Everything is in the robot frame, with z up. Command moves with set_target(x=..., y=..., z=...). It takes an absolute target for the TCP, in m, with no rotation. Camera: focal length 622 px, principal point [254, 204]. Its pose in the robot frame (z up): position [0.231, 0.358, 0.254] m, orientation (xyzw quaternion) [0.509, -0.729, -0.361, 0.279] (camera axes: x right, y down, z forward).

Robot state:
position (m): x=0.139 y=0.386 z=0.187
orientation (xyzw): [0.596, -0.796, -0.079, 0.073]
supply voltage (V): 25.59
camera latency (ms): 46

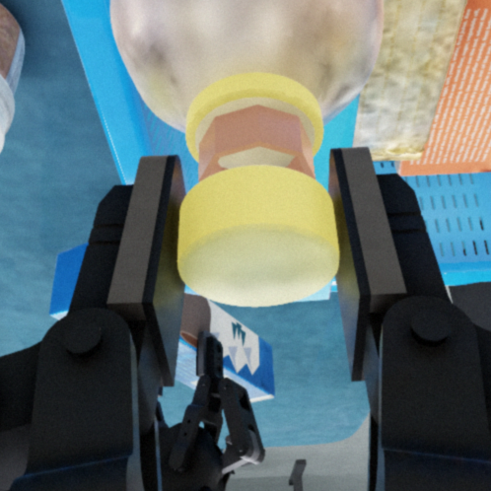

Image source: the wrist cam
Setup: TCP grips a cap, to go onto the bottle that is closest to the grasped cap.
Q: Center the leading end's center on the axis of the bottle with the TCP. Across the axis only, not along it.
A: set_target(x=0.135, y=0.387, z=0.187)
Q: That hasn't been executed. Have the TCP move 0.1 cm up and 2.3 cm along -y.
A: set_target(x=0.139, y=0.363, z=0.188)
